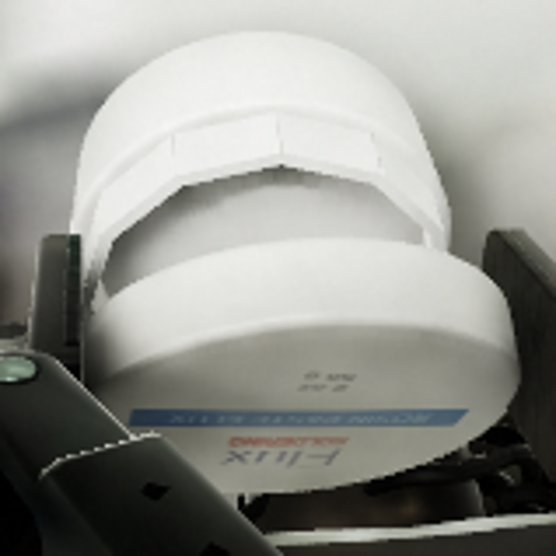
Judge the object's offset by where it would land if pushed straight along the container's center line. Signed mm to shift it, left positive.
3 mm
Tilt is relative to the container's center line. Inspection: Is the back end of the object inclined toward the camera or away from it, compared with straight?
The back end is inclined 16° away from the camera.
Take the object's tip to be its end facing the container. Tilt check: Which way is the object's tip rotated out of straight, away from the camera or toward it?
The tip is rotated 16° toward the camera.
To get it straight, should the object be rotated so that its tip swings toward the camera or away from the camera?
Away from the camera
